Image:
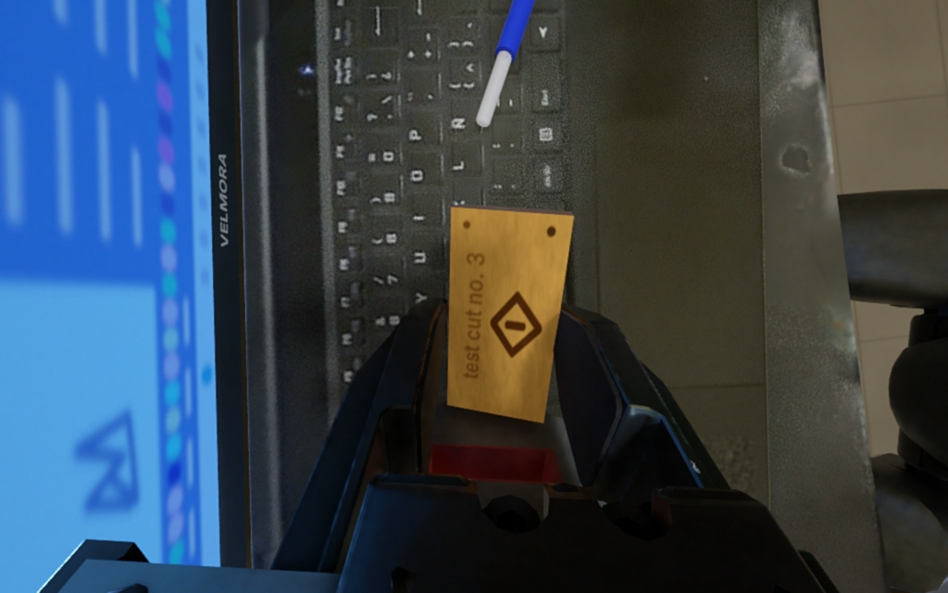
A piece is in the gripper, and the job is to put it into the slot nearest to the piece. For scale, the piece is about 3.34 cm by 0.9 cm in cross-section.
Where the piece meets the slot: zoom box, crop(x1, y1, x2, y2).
crop(270, 160, 690, 580)
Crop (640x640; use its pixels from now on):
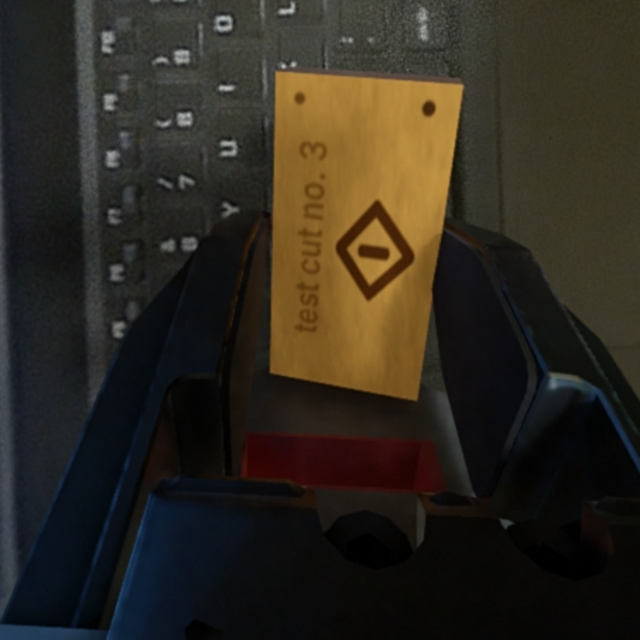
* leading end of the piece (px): (344, 374)
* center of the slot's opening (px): (335, 460)
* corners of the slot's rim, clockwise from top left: (247, 434), (421, 443), (432, 490), (239, 480)
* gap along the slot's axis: 3.3 mm
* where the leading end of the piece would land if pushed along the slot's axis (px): (343, 386)
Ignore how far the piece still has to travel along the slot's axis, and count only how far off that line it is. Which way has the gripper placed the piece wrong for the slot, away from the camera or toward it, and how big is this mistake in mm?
Away from the camera, 22.0 mm.
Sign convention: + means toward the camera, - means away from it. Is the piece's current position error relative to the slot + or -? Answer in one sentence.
The error is -.
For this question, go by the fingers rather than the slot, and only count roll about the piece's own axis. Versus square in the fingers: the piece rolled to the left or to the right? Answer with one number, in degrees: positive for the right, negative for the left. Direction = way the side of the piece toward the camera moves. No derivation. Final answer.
-11
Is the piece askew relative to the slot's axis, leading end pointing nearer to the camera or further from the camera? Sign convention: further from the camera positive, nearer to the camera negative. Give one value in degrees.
+1
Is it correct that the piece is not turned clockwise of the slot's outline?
No
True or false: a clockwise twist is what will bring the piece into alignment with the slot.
False
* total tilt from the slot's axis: 1°
